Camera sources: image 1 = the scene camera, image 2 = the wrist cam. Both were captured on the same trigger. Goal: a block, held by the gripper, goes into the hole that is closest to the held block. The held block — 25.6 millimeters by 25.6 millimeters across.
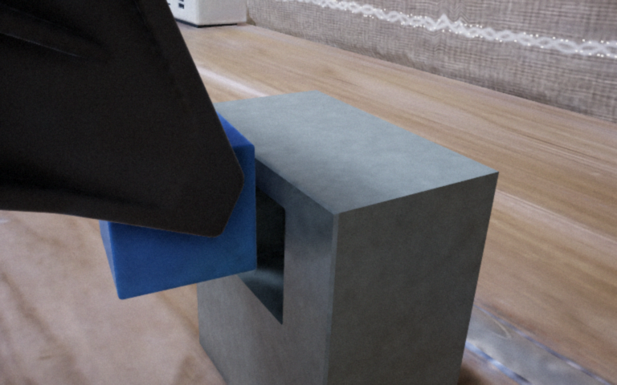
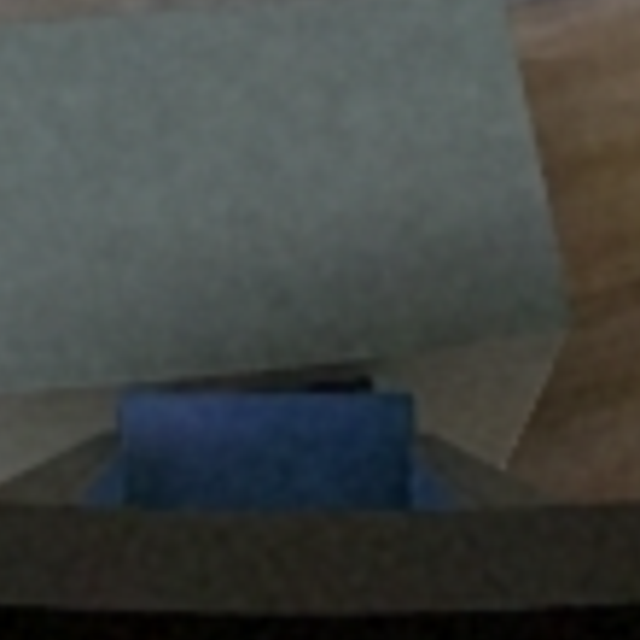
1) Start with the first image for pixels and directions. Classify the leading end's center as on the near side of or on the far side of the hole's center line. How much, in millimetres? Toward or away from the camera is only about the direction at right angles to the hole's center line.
7 mm to the near side
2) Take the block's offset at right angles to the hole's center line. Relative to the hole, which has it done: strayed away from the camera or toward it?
toward
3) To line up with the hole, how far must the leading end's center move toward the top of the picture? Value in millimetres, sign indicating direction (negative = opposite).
-12
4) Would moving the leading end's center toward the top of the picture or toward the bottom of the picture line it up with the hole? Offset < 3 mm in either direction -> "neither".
down
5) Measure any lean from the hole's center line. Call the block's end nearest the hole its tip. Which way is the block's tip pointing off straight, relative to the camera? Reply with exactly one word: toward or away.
toward
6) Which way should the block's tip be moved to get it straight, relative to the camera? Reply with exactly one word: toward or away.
away
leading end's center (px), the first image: [234, 184]
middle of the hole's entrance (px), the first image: [252, 240]
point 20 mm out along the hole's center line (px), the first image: [161, 264]
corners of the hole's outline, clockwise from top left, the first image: [224, 160], [285, 209], [282, 326], [227, 264]
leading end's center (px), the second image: [268, 428]
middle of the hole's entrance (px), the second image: [259, 427]
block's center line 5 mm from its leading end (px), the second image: [268, 479]
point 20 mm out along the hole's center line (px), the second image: [285, 616]
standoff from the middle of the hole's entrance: 4 mm
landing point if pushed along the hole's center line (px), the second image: [263, 387]
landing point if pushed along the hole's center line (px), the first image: [253, 180]
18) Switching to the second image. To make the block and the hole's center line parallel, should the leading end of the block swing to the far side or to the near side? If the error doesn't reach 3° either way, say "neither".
neither
